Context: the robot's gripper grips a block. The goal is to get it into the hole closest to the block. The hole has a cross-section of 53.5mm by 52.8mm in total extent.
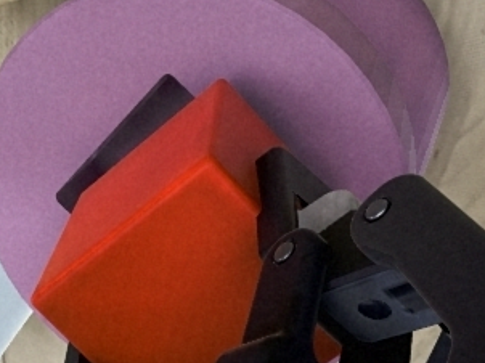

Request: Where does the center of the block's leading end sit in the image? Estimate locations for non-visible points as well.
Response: (213, 205)
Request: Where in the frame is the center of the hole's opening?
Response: (176, 202)
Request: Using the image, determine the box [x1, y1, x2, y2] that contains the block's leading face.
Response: [78, 74, 353, 323]
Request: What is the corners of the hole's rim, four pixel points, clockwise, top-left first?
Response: (167, 71), (313, 209), (184, 323), (52, 197)
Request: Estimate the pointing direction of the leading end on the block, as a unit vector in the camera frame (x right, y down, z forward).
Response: [0.11, -0.32, 0.94]
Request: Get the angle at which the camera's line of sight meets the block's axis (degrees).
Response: 26
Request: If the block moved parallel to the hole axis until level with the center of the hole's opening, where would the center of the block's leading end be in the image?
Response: (220, 194)
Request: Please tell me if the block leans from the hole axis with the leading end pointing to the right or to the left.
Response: left
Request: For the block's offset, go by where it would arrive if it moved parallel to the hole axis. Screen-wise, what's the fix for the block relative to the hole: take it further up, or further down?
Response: Take it further down on the screen.
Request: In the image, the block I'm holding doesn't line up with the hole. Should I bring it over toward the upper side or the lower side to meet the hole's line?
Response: lower
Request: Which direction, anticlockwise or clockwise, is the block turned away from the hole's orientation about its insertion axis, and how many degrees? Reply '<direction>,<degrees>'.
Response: clockwise,7
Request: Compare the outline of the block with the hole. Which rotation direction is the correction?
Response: Counterclockwise
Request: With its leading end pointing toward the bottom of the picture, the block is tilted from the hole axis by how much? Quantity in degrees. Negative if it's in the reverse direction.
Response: -1
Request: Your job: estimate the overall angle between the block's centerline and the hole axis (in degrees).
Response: 11
